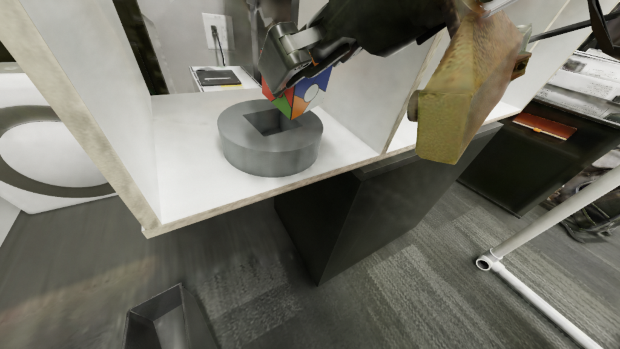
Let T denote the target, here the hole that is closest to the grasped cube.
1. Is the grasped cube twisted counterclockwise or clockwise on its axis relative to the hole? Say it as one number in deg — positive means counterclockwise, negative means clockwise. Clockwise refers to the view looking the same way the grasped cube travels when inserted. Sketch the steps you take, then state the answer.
Across its bottom, its midline runs from [279, 86] to [307, 111]
Matched to the hole, that would run from [281, 85] to [305, 112]
So it's rolled about 8° counterclockwise
Answer: 8

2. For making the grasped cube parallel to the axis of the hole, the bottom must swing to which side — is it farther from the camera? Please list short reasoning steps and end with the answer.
If it were straight, the grasped cube would be seen about 68° from end-on
It's seen about 50° from end-on
Its top leans 68 - 50 = 18° closer to the camera, so its bottom points farther from the camera
Answer: no

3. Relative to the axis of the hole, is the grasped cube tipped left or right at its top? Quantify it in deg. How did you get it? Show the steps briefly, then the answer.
Bottom at [292, 98]
10 mm back along its center line: [293, 92]
If it were straight, that would be at [293, 90]
The difference has a component of 0.2 px right
At about 0.78 px/mm, that's 0.2 / 0.78 = 0.3 mm
Its top leans asin(0.3 / 10) = 2° that way, so its bottom points left
Answer: 2 deg right

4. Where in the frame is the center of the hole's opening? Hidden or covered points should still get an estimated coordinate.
[272, 120]

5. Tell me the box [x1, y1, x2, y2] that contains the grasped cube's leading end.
[261, 79, 322, 120]

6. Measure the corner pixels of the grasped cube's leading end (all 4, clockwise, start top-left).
[261, 93], [294, 79], [322, 103], [290, 120]

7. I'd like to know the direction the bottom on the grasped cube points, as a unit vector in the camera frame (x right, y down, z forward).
[-0.17, 0.49, 0.86]

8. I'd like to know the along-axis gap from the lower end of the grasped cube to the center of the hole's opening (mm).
25.8

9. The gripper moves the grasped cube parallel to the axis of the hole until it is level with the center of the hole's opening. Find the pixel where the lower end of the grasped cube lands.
[291, 116]
